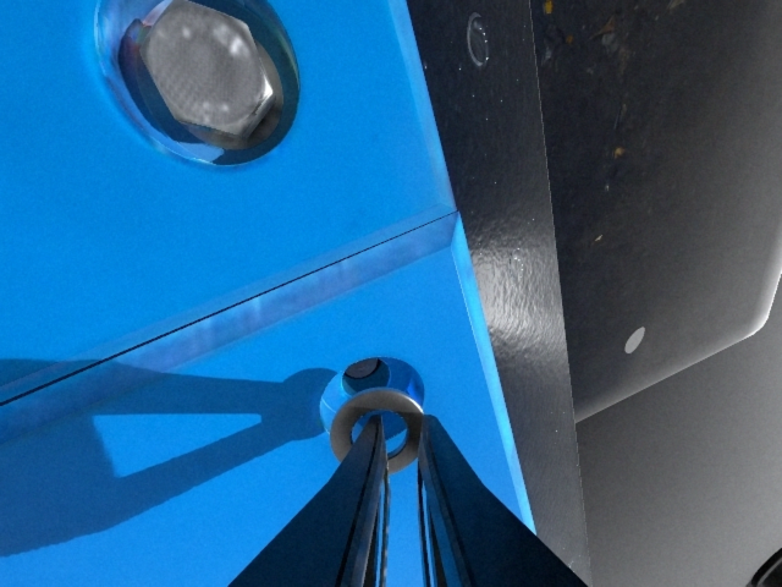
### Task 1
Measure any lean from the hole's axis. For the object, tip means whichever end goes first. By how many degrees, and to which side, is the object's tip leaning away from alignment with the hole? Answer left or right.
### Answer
6 degrees, right
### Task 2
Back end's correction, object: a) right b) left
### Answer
a
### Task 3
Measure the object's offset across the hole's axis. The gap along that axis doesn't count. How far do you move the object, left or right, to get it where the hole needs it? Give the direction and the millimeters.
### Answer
1.0 mm right
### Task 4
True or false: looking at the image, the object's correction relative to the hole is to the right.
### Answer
True
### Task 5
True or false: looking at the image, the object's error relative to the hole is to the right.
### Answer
False
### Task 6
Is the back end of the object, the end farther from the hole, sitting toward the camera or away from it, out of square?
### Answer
Toward the camera
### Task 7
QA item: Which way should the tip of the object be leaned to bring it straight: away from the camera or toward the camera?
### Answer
The tip should be leaned 10° toward the camera.
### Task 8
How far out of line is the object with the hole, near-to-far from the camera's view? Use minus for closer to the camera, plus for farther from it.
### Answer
-5.9 mm
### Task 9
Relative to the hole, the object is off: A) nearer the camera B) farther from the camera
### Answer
A
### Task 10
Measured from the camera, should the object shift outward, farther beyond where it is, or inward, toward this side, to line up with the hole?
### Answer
Outward
